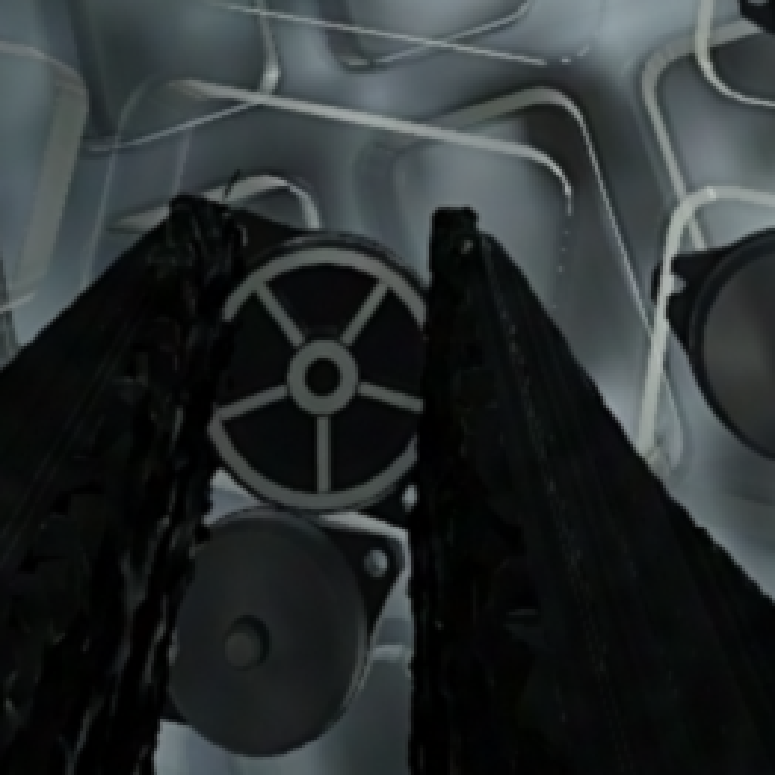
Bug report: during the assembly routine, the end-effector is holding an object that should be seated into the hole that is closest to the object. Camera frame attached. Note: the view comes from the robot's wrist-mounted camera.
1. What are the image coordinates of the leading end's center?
(323, 359)
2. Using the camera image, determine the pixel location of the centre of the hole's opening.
(319, 258)
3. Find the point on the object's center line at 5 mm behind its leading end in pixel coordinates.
(323, 372)
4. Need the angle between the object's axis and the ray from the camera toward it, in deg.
10 degrees
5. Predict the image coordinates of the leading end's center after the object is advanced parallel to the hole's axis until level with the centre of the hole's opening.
(368, 342)
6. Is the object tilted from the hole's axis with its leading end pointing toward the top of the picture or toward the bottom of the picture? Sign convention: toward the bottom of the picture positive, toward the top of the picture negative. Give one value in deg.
-7
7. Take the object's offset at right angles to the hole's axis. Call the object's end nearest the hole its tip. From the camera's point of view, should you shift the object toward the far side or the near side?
The far side
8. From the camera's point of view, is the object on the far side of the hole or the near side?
The near side
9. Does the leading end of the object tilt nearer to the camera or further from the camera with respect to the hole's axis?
Further
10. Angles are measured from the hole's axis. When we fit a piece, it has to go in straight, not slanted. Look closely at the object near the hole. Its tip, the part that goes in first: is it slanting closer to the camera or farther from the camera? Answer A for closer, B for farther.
B
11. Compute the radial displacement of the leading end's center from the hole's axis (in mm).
8 mm
